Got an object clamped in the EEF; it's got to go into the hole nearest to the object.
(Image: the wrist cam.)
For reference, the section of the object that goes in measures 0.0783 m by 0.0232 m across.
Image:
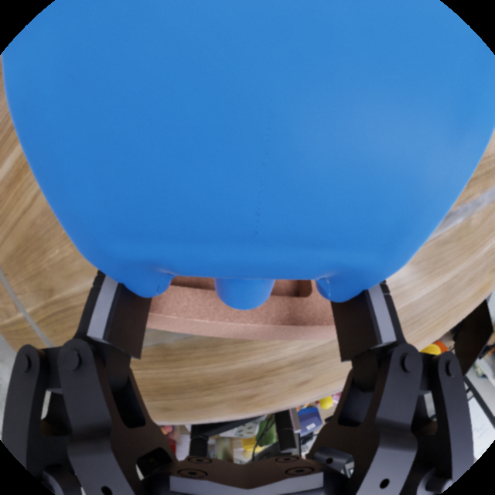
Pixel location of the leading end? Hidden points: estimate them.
(243, 285)
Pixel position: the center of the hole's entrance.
(239, 271)
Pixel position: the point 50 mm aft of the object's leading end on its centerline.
(260, 136)
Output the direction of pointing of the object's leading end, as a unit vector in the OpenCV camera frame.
[-0.07, 0.64, 0.77]
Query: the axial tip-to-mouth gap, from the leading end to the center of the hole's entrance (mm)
31.0 mm
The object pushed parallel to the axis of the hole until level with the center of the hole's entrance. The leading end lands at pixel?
(233, 317)
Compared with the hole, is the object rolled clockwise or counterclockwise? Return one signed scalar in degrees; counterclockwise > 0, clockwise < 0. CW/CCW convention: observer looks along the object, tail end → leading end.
1
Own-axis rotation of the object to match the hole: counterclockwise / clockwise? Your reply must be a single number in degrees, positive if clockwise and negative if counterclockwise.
1
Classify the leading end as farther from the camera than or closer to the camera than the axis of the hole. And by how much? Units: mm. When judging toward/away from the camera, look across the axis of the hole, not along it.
closer, 25.5 mm
